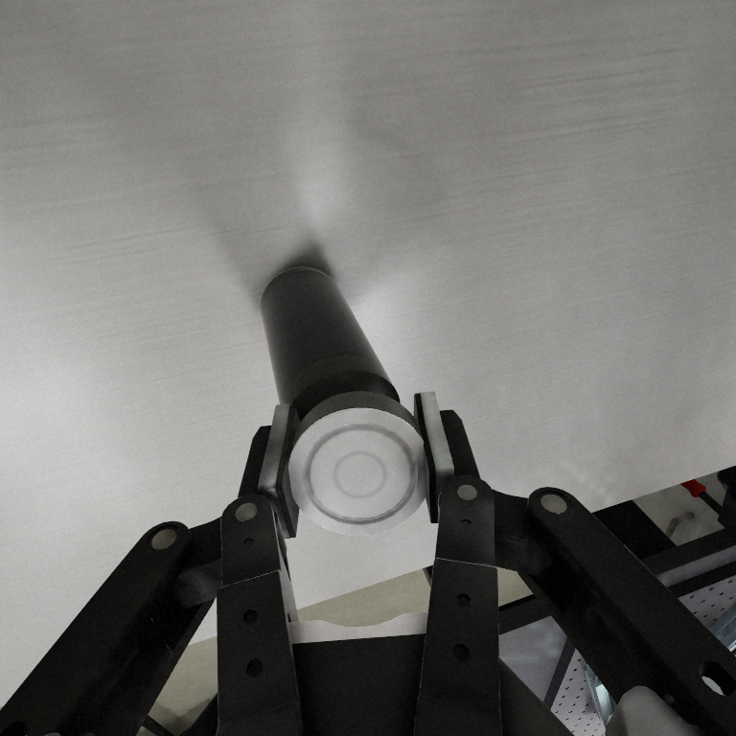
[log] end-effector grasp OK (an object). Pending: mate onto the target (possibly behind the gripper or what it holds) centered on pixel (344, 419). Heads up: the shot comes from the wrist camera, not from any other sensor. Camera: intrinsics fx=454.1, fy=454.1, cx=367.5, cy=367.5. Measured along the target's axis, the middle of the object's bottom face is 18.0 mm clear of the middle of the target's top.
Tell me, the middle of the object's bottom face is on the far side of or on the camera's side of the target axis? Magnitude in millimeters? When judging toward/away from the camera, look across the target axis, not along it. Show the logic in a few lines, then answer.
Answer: Leading end at [359, 453], target at [344, 419]
Gap along the axis ≈ 18.0 mm
Pushed straight on, it lands at [345, 416]
Its miss has a component of 3.3 px towards the camera
Scale that way ≈ 2.19 px/mm
Offset = 3.3 / 2.19 = 1.5 mm
Final answer: Camera's side, 1.5 mm
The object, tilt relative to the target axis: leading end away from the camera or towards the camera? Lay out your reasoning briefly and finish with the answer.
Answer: Leading end at [359, 453]
10 mm back along its center line: [359, 470]
If it were straight, that would be at [368, 477]
The difference has a component of 7.7 px towards the camera
At about 2.3 px/mm, that's 7.7 / 2.3 = 3.3 mm
Its rear end leans asin(3.3 / 10) = 19° that way, so its leading end points away from the camera
Final answer: Away
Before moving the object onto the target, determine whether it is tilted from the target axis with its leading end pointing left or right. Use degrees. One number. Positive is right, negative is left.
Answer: +9
